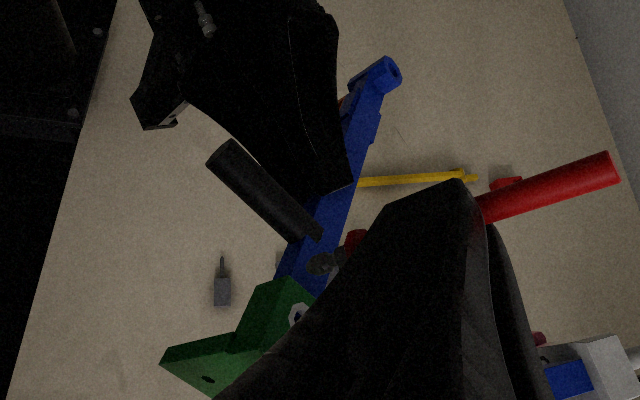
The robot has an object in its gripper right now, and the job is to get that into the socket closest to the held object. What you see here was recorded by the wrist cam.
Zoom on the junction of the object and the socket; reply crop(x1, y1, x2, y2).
crop(200, 170, 380, 350)
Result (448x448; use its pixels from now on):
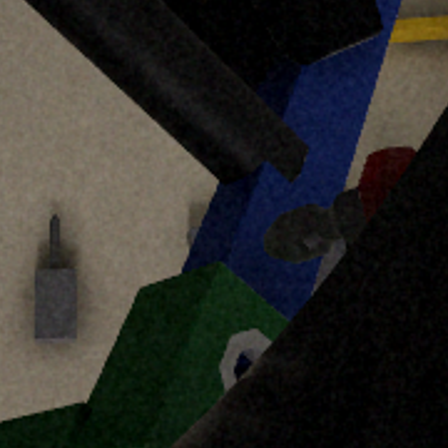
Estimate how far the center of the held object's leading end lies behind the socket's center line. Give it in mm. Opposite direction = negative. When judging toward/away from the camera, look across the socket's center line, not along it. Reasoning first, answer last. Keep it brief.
Leading end at (270, 244), socket at (254, 375)
Gap along the axis ≈ 13.1 mm
Pushed straight in, it lands at (197, 268)
Its miss has a component of 29.6 px toward the viewer
Scale that way ≈ 5.79 px/mm
Offset = 29.6 / 5.79 = 5.1 mm
Answer: -5.1
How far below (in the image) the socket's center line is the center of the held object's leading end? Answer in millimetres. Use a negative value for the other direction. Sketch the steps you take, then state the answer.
Leading end at (270, 244), socket at (254, 375)
Gap along the axis ≈ 13.1 mm
Pushed straight in, it lands at (197, 268)
Its miss has a component of 118.0 px toward the top of the picture
Scale that way ≈ 8.15 px/mm
Offset = 118.0 / 8.15 = 14.5 mm
Answer: -14.5
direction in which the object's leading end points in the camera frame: [-0.72, 0.33, 0.61]
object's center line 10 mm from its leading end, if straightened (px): (333, 223)
